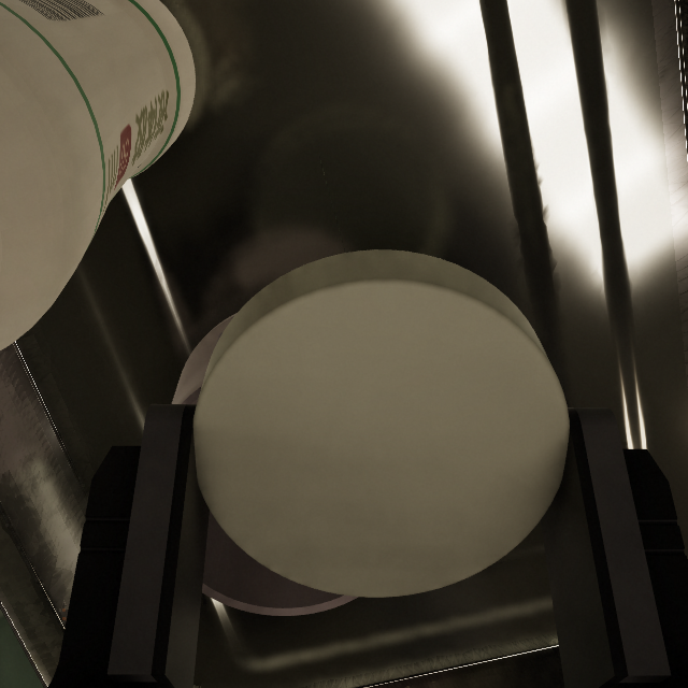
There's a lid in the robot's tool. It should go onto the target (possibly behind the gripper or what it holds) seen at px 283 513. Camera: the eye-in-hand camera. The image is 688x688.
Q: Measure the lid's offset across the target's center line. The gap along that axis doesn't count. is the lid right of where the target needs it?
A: yes

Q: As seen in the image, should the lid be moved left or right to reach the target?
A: Left

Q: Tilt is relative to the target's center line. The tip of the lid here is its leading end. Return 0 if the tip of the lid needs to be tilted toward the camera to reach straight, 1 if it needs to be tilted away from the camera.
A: 1

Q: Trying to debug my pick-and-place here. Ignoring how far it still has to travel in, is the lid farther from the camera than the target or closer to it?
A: Closer

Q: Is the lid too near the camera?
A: Yes
